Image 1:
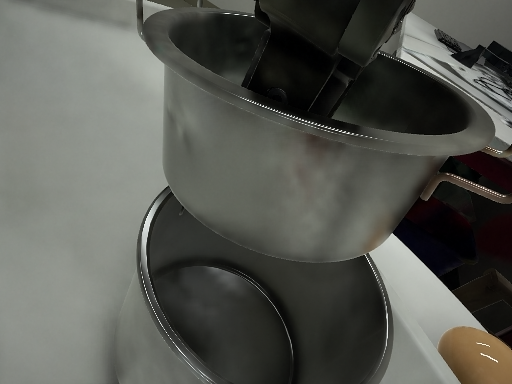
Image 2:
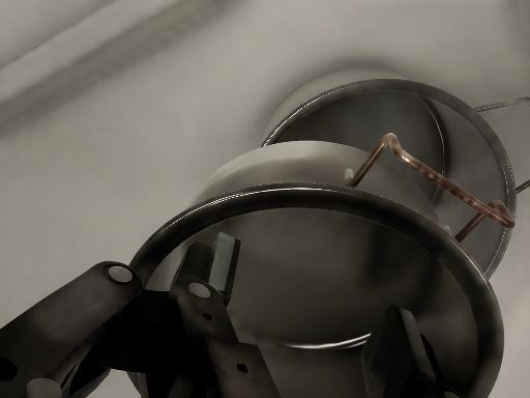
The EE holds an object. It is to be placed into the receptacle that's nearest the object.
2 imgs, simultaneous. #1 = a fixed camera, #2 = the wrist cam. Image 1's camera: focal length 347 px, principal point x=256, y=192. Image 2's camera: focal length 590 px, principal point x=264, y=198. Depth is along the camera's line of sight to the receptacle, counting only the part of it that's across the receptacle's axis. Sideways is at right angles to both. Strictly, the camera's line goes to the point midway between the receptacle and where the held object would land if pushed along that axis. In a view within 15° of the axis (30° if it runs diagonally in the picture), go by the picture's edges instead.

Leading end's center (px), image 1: x=279, y=179
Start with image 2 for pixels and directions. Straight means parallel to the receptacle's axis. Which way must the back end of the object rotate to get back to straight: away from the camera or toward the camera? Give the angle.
Toward the camera, 9.0°
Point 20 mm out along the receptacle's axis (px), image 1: x=307, y=226
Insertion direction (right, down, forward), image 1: [-0.42, 0.67, 0.61]
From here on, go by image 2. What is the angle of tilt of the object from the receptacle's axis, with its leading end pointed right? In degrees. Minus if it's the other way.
8.7
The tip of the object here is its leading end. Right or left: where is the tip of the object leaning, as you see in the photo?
right
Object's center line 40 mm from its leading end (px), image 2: x=303, y=341
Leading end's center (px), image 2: x=309, y=255
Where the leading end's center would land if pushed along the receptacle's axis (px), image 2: x=306, y=236
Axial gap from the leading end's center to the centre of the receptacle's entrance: 15.8 mm
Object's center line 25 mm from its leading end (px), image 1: x=300, y=119
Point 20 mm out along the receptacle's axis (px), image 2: x=388, y=241
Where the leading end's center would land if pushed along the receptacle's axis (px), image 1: x=261, y=207
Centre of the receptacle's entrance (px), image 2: x=377, y=218
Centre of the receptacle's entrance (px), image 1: x=278, y=261
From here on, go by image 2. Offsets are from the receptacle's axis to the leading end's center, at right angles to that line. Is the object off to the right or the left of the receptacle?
It's off to the left.
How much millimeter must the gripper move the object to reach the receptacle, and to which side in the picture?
25.5 mm to the right
